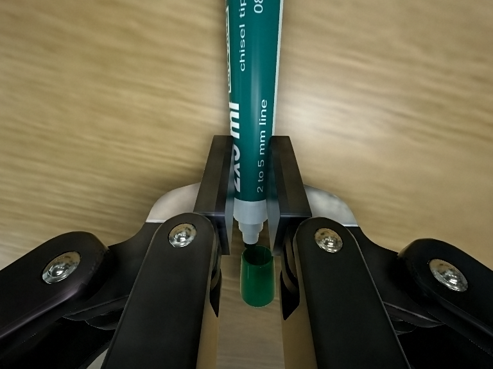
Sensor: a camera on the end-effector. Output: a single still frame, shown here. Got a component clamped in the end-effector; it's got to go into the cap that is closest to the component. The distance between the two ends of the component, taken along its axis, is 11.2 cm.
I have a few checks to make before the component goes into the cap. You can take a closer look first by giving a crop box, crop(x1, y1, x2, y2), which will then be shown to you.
crop(220, 180, 320, 280)
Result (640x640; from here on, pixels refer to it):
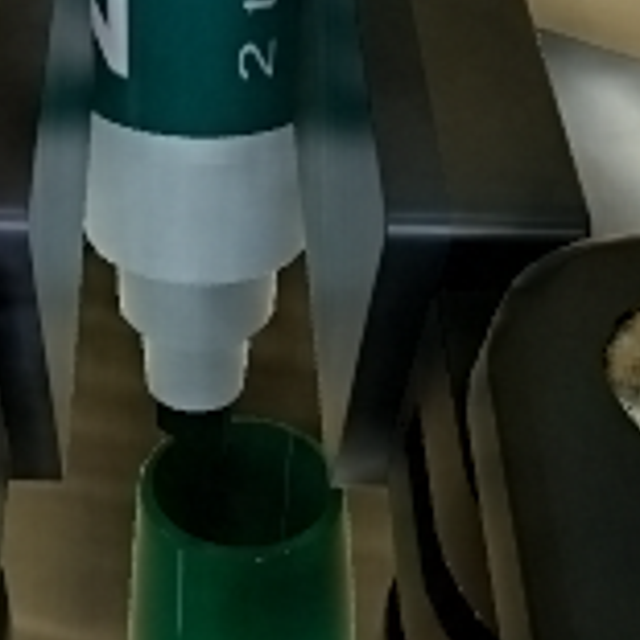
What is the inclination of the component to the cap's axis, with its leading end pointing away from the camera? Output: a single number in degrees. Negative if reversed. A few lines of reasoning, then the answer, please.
Leading end at (207, 447)
30 mm back along its center line: (214, 88)
If it were straight, that would be at (203, 86)
The difference has a component of 2.1 px closer to the camera
At about 5.59 px/mm, that's 2.1 / 5.59 = 0.4 mm
Its back end leans asin(0.4 / 30) = 1° that way, so its leading end points farther from the camera
=> +1
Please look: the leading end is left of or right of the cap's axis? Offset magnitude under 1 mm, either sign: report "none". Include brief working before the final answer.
Leading end at (207, 447), cap at (241, 480)
Gap along the axis ≈ 1.9 mm
Pushed straight in, it lands at (207, 467)
Its miss has a component of 34.3 px left
Scale that way ≈ 13.12 px/mm
Offset = 34.3 / 13.12 = 2.6 mm
=> Left
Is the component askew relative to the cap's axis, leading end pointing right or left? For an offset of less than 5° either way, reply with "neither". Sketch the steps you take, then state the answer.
Leading end at (207, 447)
30 mm back along its center line: (214, 88)
If it were straight, that would be at (203, 86)
The difference has a component of 11.5 px right
At about 14.76 px/mm, that's 11.5 / 14.76 = 0.8 mm
Its back end leans asin(0.8 / 30) = 2° that way, so its leading end points left
=> neither
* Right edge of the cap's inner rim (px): (331, 481)
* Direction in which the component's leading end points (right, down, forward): [-0.01, 0.94, 0.35]
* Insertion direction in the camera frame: [0.02, 0.94, 0.33]
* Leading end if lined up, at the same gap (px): (241, 460)
